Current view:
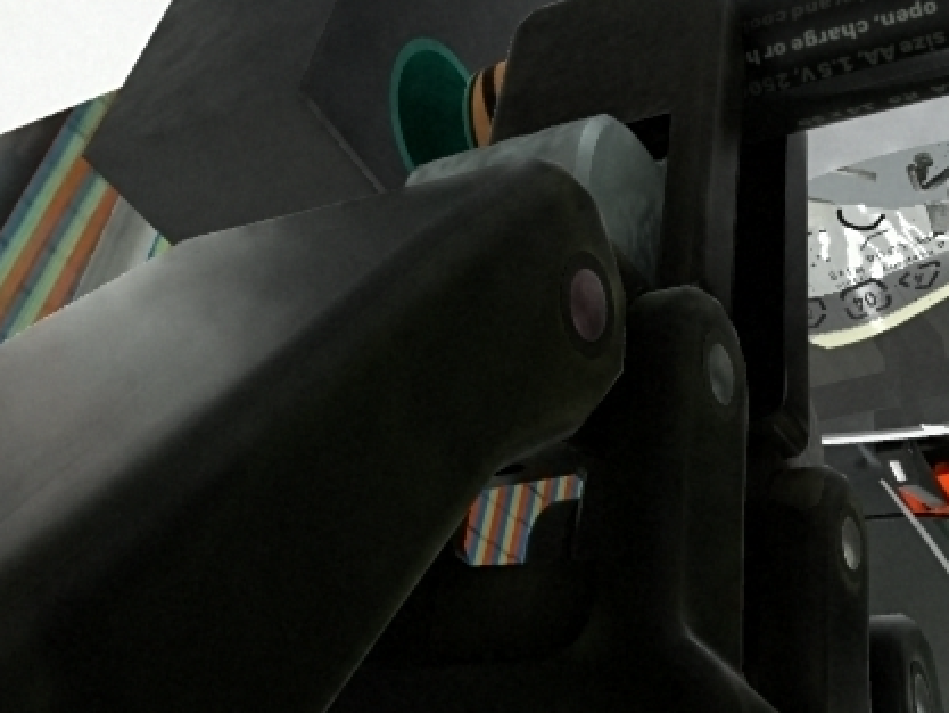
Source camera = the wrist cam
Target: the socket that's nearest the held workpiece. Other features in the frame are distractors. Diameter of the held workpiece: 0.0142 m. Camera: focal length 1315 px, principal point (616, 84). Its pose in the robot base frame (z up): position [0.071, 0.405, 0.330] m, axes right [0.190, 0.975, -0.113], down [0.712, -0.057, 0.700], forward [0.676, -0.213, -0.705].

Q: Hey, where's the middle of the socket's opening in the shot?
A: (443, 126)
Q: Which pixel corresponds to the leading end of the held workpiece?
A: (485, 138)
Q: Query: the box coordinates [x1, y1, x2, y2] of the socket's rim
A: [397, 49, 484, 202]
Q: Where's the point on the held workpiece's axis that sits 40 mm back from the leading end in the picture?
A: (858, 37)
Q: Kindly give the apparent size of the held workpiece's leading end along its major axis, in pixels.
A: 130 px
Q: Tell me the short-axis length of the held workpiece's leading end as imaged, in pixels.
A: 61 px
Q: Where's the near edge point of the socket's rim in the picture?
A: (402, 136)
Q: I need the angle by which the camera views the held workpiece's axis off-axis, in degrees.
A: 62°
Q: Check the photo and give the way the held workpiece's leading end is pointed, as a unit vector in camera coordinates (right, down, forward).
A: [-0.90, 0.25, 0.37]
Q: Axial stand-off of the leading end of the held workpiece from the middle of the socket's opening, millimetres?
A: 9.2 mm
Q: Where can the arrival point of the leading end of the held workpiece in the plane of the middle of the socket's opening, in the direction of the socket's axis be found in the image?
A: (410, 158)
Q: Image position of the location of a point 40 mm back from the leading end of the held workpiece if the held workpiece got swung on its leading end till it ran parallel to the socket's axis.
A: (858, 41)
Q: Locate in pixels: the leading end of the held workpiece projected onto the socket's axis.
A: (514, 106)
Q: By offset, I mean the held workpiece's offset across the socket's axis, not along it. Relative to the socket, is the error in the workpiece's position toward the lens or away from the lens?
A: Toward the lens
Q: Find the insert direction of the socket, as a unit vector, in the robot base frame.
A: [0.26, -0.97, 0.00]
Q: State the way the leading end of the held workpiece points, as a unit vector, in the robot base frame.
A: [0.26, -0.97, 0.02]
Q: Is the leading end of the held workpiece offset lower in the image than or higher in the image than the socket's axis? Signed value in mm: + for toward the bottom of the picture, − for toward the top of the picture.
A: 2.5
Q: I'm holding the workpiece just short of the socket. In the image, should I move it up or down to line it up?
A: up
